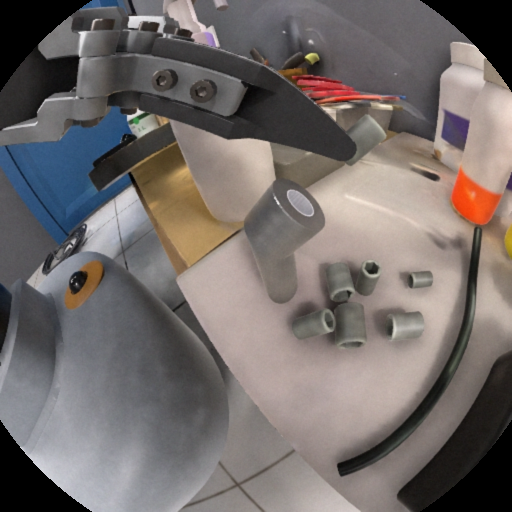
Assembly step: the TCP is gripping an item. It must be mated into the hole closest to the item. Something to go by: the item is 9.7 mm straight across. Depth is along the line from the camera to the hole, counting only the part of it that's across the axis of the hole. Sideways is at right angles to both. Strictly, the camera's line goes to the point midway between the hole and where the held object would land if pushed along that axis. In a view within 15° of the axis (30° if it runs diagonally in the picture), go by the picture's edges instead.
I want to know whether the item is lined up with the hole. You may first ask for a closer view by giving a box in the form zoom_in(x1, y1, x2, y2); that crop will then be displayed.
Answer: zoom_in(230, 70, 410, 250)
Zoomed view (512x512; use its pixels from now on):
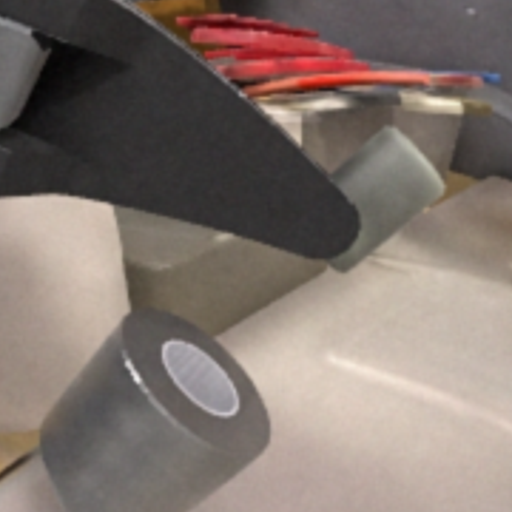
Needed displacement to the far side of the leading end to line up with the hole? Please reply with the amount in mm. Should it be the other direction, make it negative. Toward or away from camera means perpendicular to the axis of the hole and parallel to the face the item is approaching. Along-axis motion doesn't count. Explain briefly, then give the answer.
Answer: Leading end at (314, 244), hole at (201, 377)
Gap along the axis ≈ 24.2 mm
Pushed straight in, it lands at (188, 372)
Its miss has a component of 5.5 px to the near side
Scale that way ≈ 3.28 px/mm
Offset = 5.5 / 3.28 = 1.7 mm
Answer: 1.7
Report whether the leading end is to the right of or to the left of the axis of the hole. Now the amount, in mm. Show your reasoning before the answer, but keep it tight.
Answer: Leading end at (314, 244), hole at (201, 377)
Gap along the axis ≈ 24.2 mm
Pushed straight in, it lands at (188, 372)
Its miss has a component of 12.2 px left
Scale that way ≈ 7.46 px/mm
Offset = 12.2 / 7.46 = 1.6 mm
Answer: Left, 1.6 mm
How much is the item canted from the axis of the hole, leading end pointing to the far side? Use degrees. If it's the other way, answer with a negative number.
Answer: -3
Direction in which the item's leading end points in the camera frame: [-0.59, 0.46, 0.67]
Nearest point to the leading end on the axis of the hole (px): (326, 252)
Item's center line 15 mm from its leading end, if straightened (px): (401, 157)
